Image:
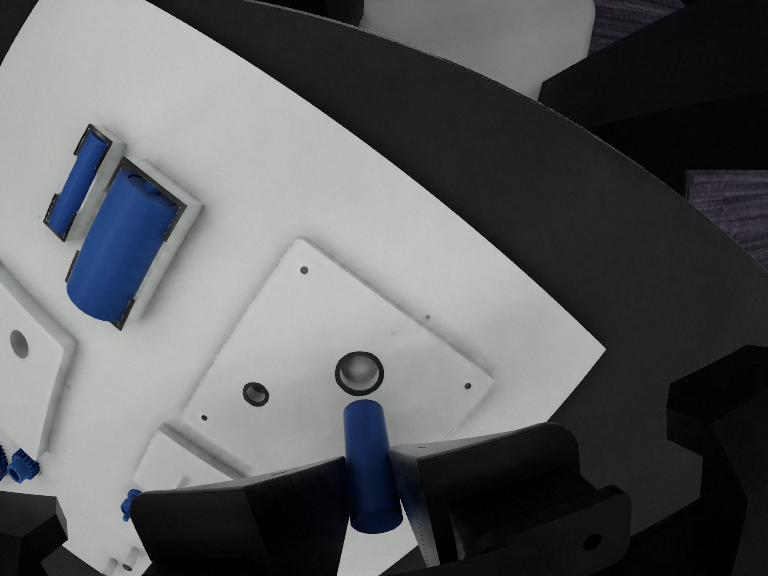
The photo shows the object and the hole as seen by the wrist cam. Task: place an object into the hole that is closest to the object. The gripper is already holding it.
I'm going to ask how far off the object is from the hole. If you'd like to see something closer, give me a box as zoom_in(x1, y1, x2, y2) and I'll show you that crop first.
zoom_in(230, 300, 480, 550)
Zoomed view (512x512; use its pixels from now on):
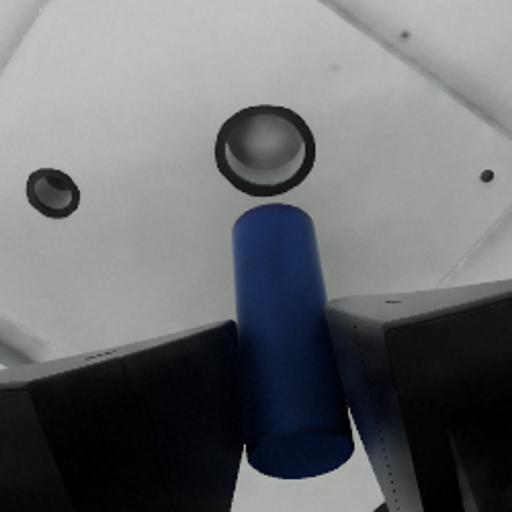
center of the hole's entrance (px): (265, 151)
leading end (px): (273, 232)
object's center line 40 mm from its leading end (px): (295, 405)
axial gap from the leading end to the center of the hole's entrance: 24.1 mm
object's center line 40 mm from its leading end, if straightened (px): (278, 366)
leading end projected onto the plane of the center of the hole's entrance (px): (271, 175)
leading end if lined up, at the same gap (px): (266, 204)
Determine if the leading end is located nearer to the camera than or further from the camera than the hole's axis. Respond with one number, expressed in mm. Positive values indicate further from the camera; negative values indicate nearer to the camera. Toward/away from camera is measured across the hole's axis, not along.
+6.1
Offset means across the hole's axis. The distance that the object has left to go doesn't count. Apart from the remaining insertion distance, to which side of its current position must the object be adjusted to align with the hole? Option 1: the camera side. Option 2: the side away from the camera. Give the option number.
1
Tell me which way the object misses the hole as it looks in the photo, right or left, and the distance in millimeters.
Right, 1.2 millimeters
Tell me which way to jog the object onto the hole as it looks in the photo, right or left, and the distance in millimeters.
Left, 1.2 millimeters
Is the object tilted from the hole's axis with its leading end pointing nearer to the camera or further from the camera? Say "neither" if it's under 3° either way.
nearer
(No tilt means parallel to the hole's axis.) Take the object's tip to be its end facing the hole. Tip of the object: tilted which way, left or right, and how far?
3° to the left
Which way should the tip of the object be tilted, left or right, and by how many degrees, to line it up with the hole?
Right, 3 degrees
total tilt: 14°
